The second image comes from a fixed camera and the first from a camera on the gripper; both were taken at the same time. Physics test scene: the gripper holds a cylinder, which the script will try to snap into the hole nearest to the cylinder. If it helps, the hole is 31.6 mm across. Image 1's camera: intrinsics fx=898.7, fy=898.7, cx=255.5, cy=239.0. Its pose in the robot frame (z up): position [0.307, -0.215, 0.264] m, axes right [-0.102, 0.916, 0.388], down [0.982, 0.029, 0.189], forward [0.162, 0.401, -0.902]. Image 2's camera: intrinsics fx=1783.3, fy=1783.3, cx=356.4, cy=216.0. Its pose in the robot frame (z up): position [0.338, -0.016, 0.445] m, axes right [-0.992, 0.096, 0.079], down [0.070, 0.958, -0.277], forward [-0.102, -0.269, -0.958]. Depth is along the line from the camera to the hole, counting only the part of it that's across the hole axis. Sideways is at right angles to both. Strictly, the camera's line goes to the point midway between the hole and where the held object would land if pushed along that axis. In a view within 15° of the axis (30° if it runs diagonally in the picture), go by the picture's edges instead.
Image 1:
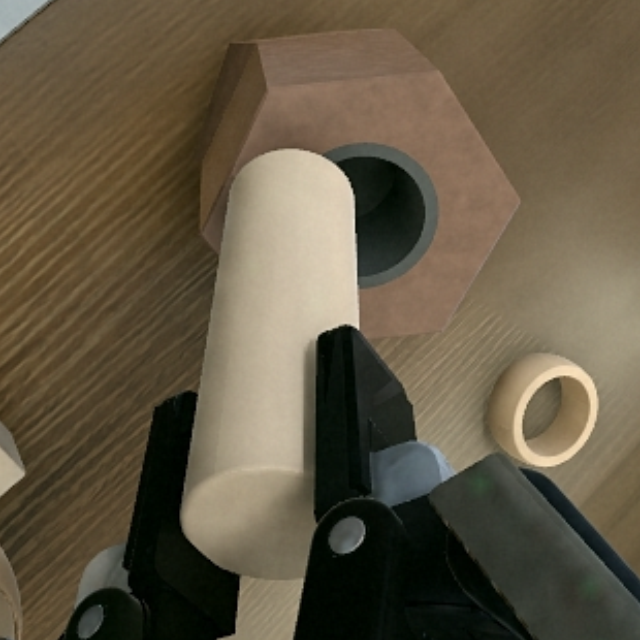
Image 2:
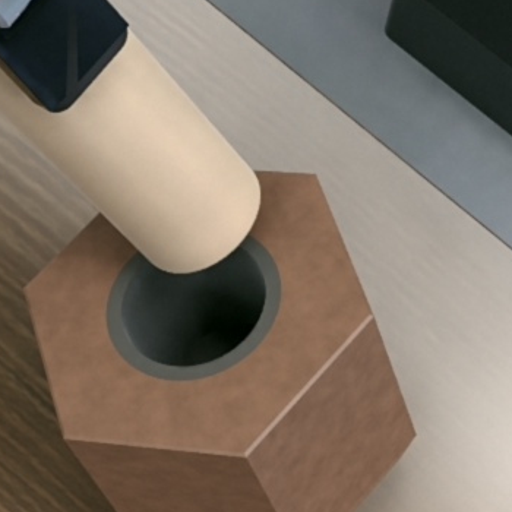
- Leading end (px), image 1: [291, 200]
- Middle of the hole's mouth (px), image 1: [360, 218]
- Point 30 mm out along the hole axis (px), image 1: [381, 270]
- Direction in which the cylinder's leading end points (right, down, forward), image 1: [0.06, -0.60, 0.79]
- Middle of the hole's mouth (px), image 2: [193, 300]
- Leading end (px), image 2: [202, 216]
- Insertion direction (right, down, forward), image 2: [0.19, 0.54, 0.82]
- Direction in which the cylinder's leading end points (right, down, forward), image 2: [0.44, 0.53, 0.72]
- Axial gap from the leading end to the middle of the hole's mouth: 4.1 mm
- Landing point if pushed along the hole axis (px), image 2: [207, 227]
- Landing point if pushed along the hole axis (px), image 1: [290, 194]

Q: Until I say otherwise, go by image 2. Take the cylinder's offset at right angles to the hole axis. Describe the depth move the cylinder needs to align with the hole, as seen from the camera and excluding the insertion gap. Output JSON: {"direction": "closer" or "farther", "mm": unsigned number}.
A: {"direction": "closer", "mm": 15.7}

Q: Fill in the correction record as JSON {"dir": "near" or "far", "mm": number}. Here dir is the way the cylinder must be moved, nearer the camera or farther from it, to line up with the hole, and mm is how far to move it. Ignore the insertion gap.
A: {"dir": "near", "mm": 15.7}

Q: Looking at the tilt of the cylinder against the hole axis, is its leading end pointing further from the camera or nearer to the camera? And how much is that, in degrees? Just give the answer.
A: 9° nearer

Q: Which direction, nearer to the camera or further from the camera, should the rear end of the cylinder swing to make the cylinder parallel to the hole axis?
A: Nearer

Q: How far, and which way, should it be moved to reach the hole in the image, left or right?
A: 9.7 mm left

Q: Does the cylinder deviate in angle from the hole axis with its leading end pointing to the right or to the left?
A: Right

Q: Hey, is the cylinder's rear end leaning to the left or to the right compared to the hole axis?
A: Left
